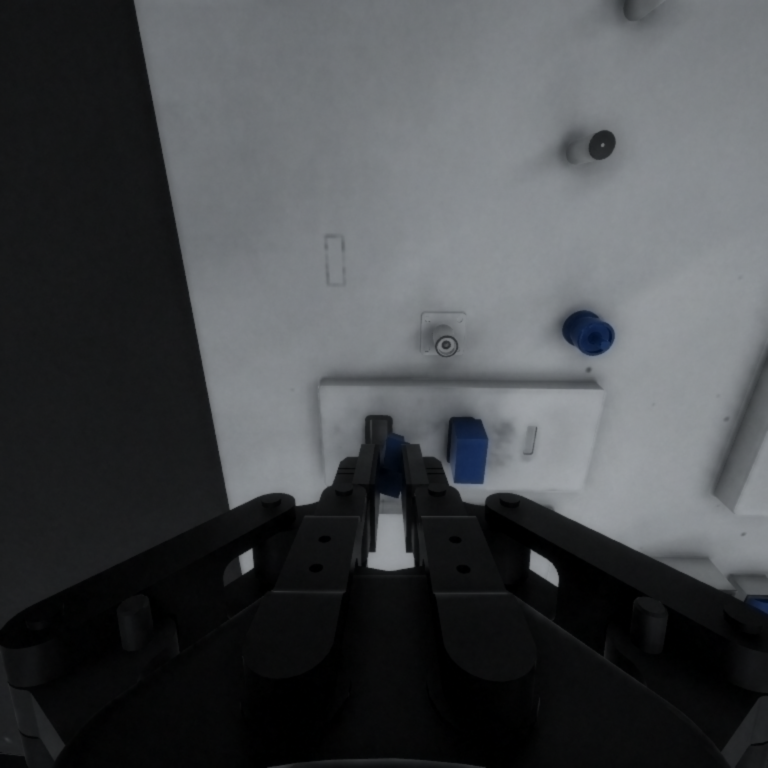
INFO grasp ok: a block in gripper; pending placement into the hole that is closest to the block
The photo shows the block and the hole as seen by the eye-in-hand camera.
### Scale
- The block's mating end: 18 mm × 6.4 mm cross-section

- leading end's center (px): (390, 453)
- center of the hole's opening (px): (378, 439)
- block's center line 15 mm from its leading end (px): (390, 468)
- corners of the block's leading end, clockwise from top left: (389, 431), (404, 436), (391, 474), (376, 470)
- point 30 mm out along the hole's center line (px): (375, 482)
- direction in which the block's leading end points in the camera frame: [0.01, -0.23, 0.97]
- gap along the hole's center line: 7 mm
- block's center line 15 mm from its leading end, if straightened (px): (389, 475)
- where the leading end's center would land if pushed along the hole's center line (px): (390, 443)
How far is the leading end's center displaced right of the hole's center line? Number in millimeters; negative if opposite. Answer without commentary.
+5
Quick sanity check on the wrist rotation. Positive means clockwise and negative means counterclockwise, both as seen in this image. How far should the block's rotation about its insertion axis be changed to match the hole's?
-17°
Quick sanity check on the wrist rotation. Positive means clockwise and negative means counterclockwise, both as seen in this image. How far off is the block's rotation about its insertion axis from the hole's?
17°
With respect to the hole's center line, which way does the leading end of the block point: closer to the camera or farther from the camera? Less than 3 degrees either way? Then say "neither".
farther
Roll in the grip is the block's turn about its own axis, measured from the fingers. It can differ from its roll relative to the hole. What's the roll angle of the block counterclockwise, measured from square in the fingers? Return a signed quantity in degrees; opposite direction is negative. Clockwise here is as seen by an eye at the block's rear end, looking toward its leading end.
-18
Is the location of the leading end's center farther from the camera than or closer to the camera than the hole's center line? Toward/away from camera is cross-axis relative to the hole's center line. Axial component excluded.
farther
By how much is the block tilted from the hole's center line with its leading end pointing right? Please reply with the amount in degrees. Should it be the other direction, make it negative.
-1
